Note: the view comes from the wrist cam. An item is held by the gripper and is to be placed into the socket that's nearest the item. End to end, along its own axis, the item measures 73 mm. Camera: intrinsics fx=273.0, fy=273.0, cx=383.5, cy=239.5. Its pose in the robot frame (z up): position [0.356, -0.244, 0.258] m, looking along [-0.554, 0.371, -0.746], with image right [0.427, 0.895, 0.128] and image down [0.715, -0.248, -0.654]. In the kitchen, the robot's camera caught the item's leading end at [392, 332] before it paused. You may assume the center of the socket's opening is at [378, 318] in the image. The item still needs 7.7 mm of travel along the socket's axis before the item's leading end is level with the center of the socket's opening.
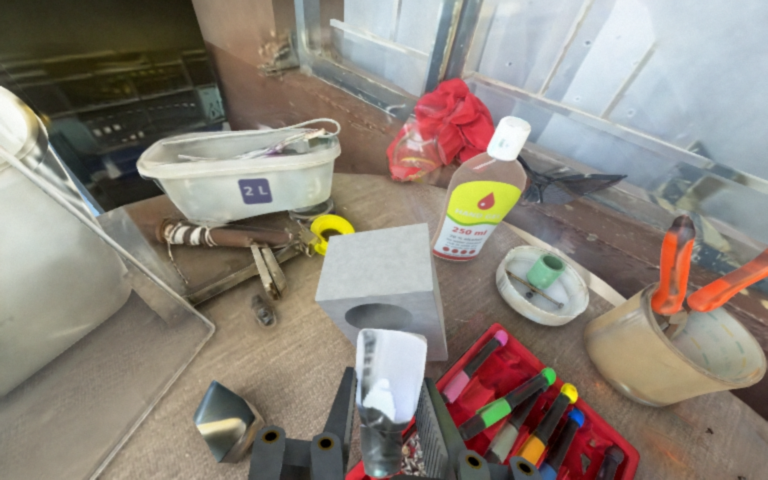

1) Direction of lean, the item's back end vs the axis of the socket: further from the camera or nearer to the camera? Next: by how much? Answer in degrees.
Further, 19°
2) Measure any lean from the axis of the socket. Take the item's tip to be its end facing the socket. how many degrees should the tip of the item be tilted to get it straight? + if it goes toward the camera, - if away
-19°
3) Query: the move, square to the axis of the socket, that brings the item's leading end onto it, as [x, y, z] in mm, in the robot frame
[-4.5, -8.4, 1.5]
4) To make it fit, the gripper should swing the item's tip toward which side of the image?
Left
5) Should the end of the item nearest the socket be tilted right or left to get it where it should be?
left
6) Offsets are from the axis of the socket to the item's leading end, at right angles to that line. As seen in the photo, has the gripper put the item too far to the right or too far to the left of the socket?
It has put it too far to the right.
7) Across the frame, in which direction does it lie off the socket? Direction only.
right
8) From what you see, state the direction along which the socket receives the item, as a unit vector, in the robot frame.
[-0.88, 0.47, 0.00]
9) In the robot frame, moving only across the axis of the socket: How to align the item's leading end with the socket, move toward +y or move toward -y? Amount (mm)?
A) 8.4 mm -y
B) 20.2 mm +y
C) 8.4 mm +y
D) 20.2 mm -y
A
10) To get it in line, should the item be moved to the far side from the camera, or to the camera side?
To the camera side, 2.6 mm.
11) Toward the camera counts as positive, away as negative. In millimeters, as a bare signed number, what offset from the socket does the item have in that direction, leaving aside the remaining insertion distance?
-2.6
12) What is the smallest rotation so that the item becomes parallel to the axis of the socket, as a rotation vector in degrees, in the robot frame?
[-9, -17, 1]
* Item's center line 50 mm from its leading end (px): [384, 424]
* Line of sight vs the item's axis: 86°
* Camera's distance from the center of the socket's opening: 18.4 cm
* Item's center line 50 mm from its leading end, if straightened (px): [390, 427]
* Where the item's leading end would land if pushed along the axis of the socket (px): [393, 321]
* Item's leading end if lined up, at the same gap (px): [378, 330]
